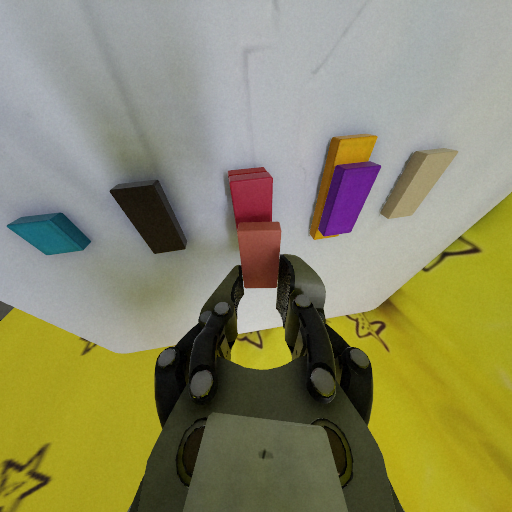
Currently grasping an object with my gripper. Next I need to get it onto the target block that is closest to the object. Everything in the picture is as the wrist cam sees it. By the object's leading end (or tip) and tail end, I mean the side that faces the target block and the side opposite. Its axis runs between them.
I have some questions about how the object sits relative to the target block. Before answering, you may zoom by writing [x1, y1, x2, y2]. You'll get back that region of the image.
[140, 140, 300, 300]
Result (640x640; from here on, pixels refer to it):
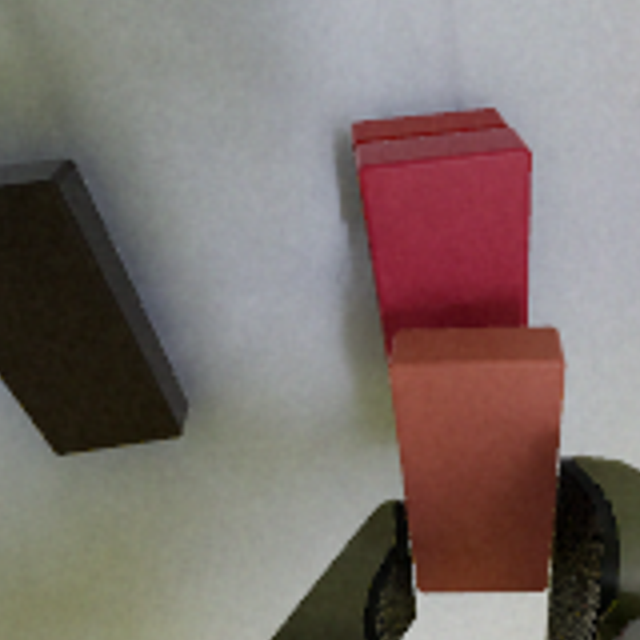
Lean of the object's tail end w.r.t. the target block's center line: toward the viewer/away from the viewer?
toward
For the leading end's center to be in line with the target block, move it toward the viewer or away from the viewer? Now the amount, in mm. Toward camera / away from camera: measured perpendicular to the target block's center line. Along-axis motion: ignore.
toward, 24.0 mm
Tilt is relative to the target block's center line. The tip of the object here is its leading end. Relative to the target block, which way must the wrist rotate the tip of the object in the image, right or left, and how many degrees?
Left, 9.0 degrees
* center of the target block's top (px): (457, 317)
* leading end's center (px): (479, 455)
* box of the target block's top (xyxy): [355, 145, 535, 440]
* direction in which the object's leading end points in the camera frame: [0.01, -0.64, 0.77]
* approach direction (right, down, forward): [-0.17, -0.69, 0.71]
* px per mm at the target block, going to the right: 5.1
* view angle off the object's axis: 39.3 degrees
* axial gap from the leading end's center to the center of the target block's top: 14.7 mm
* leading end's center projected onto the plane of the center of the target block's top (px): (466, 411)
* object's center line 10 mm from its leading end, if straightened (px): (488, 490)
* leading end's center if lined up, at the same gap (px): (470, 359)
